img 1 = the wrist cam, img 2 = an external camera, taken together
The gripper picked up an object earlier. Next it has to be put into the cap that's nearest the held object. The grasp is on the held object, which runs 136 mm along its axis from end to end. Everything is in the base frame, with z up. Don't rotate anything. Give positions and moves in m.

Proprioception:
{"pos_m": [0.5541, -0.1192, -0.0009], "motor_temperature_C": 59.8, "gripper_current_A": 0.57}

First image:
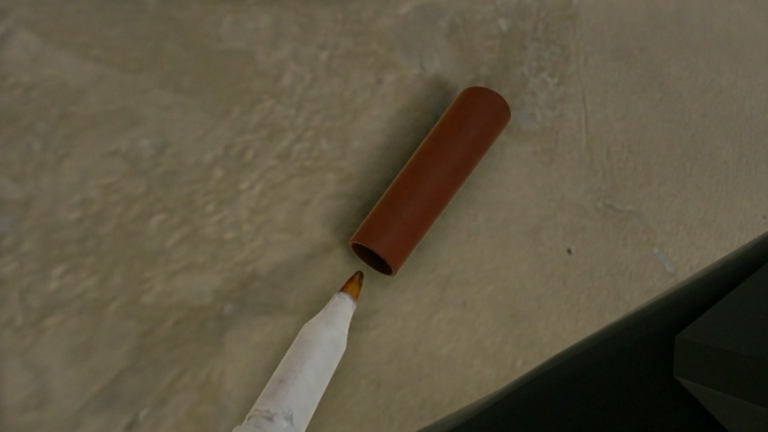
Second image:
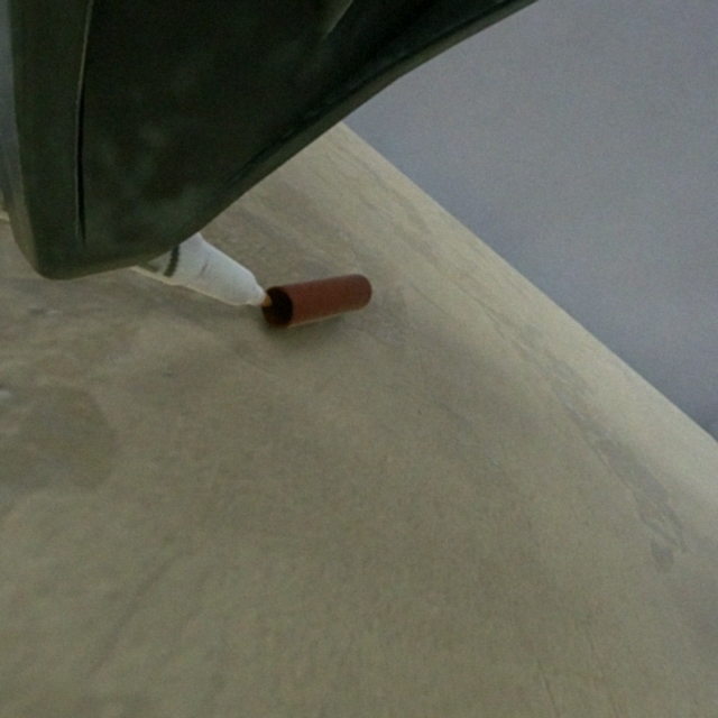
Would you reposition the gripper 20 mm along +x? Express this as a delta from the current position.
[0.0200, 0.0000, 0.0000]
